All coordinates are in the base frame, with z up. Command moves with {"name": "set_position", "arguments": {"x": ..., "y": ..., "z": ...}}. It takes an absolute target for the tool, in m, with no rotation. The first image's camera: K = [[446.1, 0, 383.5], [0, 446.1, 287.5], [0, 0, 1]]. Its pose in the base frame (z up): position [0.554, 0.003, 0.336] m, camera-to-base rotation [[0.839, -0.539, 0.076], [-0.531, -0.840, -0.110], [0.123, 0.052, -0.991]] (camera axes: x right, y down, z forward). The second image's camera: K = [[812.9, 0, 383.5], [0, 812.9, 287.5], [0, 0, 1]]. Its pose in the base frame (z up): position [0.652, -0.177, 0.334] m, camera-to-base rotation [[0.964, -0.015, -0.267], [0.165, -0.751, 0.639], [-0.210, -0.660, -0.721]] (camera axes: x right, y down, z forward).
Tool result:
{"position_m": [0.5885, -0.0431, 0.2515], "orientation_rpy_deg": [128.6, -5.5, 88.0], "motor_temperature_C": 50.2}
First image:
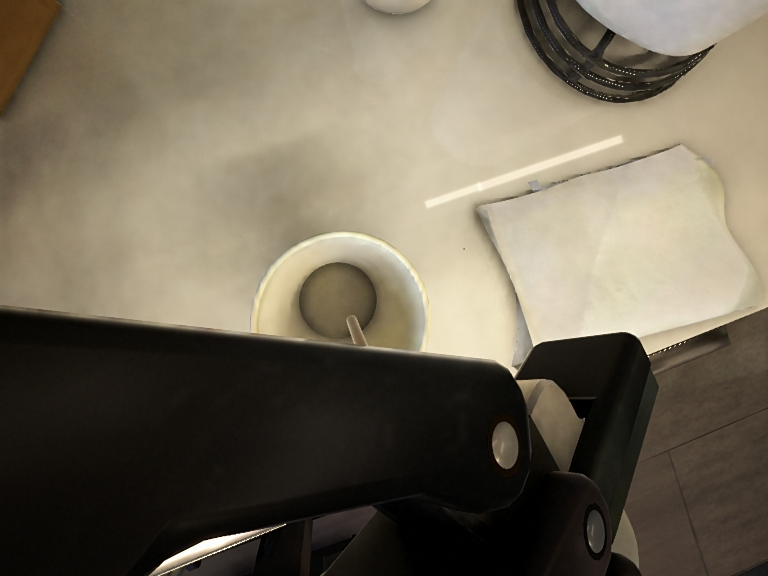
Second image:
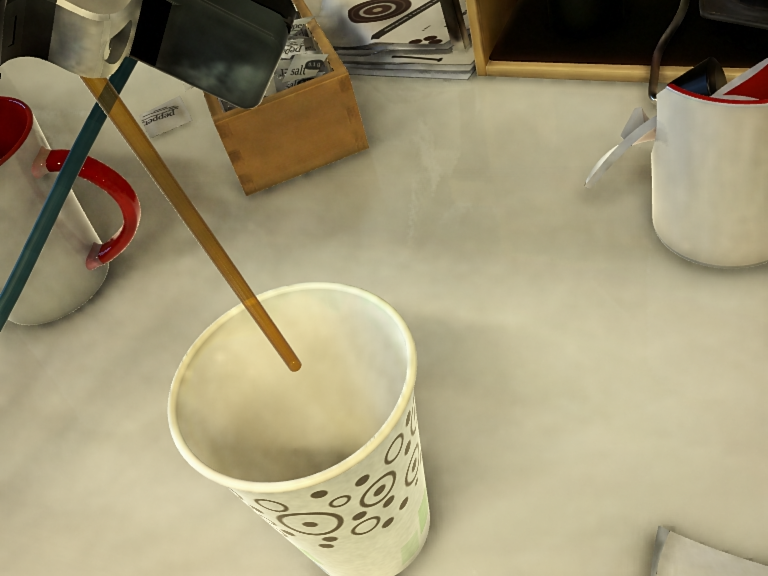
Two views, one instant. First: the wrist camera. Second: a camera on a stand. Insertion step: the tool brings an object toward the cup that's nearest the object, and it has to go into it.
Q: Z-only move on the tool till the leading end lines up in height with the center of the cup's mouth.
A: {"name": "set_position", "arguments": {"x": 0.5885, "y": -0.0431, "z": 0.2458}}

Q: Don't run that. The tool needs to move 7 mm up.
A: {"name": "set_position", "arguments": {"x": 0.5885, "y": -0.0431, "z": 0.2585}}
